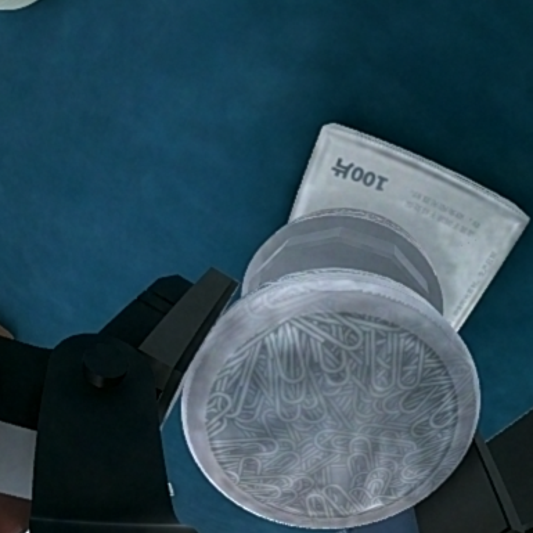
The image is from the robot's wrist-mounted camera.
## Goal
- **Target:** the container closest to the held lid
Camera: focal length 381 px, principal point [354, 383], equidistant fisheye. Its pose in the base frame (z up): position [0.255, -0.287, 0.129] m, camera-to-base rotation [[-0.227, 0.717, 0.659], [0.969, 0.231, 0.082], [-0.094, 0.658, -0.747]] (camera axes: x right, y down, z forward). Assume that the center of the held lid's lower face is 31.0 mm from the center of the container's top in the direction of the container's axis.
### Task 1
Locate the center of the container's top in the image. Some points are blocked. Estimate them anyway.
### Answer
[336, 330]

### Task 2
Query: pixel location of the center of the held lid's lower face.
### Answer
[331, 408]

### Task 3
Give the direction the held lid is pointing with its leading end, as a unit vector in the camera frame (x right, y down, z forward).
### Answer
[-0.11, -0.50, 0.86]

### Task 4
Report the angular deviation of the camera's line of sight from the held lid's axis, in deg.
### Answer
34 degrees

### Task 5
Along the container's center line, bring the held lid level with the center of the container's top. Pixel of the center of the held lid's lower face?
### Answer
[346, 330]

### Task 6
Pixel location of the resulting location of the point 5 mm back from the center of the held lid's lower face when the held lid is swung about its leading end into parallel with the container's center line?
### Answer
[328, 424]

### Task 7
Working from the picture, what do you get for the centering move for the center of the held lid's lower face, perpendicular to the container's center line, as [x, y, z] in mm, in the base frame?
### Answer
[0.6, -2.9, 0.0]

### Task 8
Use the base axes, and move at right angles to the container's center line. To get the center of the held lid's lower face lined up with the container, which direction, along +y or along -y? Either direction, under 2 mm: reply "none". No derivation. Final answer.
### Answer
-y

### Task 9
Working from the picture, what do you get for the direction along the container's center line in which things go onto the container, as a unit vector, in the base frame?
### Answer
[0.00, 0.00, -1.00]

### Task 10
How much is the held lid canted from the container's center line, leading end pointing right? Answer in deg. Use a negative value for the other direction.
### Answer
-9

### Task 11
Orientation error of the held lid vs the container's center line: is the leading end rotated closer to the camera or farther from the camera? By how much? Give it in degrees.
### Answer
Farther, 13 degrees

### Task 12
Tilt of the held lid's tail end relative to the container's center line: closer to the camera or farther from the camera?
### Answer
Closer

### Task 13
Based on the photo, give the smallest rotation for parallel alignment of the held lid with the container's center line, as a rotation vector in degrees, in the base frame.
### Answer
[9, 14, 0]

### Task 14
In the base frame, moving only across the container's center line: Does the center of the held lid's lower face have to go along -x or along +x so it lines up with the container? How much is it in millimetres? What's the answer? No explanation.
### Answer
+x, 0.6 mm

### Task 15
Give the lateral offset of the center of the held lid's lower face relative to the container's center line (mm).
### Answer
3.0 mm
